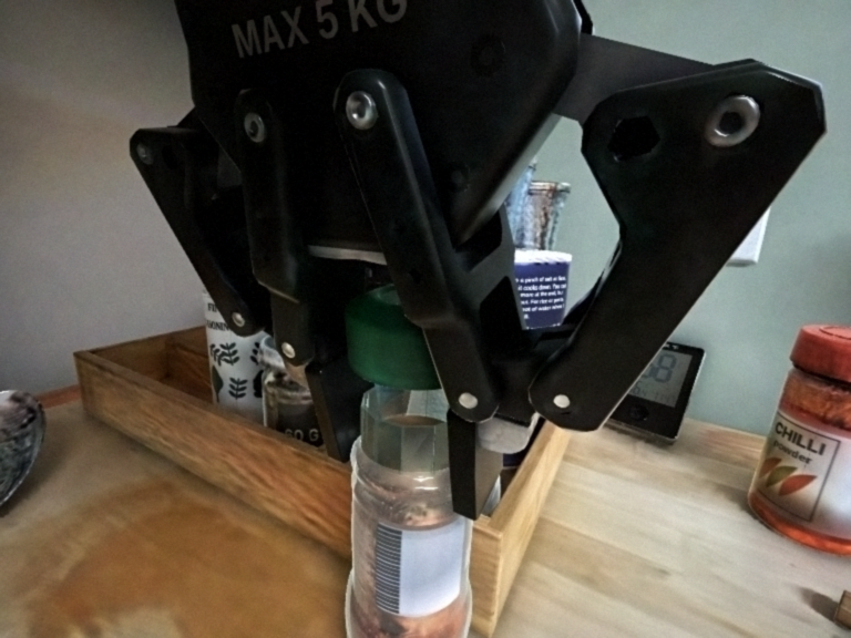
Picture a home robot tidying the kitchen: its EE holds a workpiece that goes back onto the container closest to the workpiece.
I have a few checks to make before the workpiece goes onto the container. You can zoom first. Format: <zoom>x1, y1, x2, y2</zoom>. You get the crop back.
<zoom>290, 260, 530, 500</zoom>
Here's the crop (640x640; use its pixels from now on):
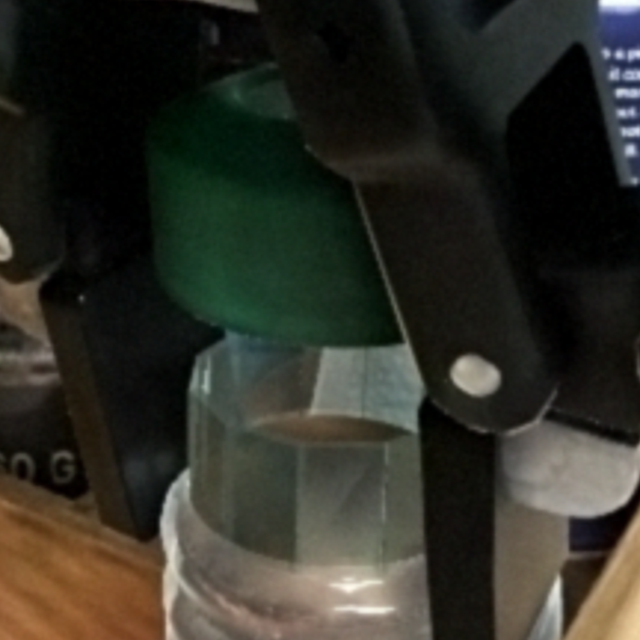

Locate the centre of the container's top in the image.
[339, 374]

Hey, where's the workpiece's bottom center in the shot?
[338, 260]

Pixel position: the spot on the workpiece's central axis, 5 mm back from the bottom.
[339, 218]

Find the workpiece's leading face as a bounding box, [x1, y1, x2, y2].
[155, 196, 519, 350]

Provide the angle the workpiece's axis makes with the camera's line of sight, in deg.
65 deg

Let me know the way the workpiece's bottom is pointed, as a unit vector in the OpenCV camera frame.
[-0.03, 0.94, 0.33]

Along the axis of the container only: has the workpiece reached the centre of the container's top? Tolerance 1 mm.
No

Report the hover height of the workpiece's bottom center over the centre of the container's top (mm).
14.9 mm

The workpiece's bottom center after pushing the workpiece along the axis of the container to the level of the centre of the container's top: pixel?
[334, 384]

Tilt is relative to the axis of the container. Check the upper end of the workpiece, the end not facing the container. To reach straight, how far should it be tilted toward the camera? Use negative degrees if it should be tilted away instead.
-5°

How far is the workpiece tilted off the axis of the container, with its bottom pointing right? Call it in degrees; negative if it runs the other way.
+1

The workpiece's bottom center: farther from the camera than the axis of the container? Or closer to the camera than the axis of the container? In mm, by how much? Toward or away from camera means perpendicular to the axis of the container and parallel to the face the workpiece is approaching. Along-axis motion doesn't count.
Closer, 2.6 mm

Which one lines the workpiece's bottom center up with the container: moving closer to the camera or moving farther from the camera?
Farther
